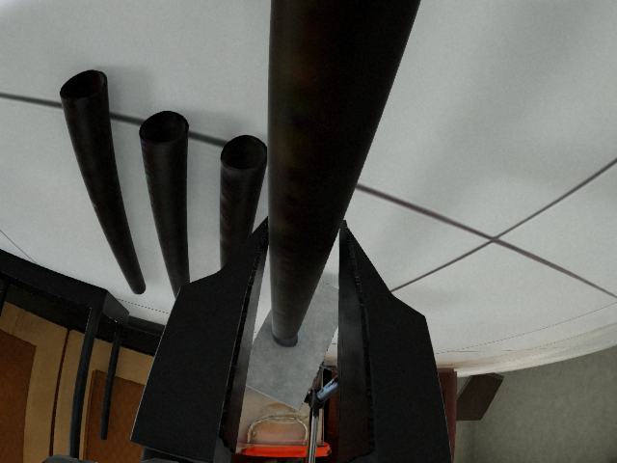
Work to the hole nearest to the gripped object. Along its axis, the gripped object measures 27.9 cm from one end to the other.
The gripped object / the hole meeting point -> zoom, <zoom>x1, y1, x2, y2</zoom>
<zoom>230, 270, 330, 370</zoom>
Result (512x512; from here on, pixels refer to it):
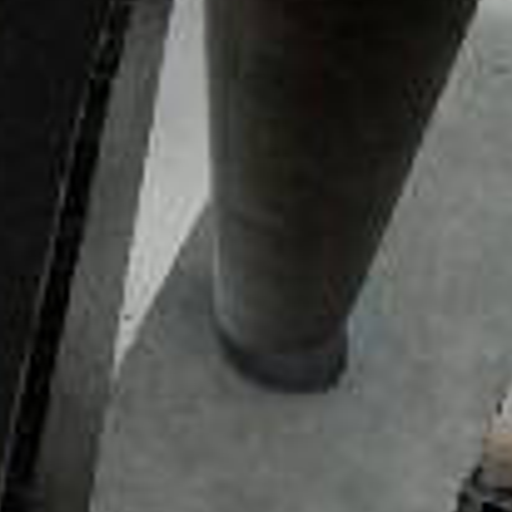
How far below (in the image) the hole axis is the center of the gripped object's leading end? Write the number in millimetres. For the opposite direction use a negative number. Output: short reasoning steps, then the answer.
Leading end at [284, 292], hole at [297, 316]
Gap along the axis ≈ 3.3 mm
Pushed straight in, it lands at [281, 296]
Its miss has a component of 19.2 px toward the top of the picture
Scale that way ≈ 7.28 px/mm
Offset = 19.2 / 7.28 = 2.6 mm
=> -2.6
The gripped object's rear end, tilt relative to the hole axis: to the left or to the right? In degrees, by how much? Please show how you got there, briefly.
Leading end at [284, 292]
50 mm back along its center line: [299, 200]
If it were straight, that would be at [329, 210]
The difference has a component of 30.3 px to the left
At about 10.05 px/mm, that's 30.3 / 10.05 = 3.0 mm
Its rear end leans asin(3.0 / 50) = 3° that way, so its leading end points to the right
=> 3 deg left
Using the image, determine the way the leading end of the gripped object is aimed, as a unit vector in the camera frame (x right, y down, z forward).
[-0.10, 0.49, 0.87]
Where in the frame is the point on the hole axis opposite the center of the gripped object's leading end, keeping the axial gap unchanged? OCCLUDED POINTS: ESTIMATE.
[300, 312]
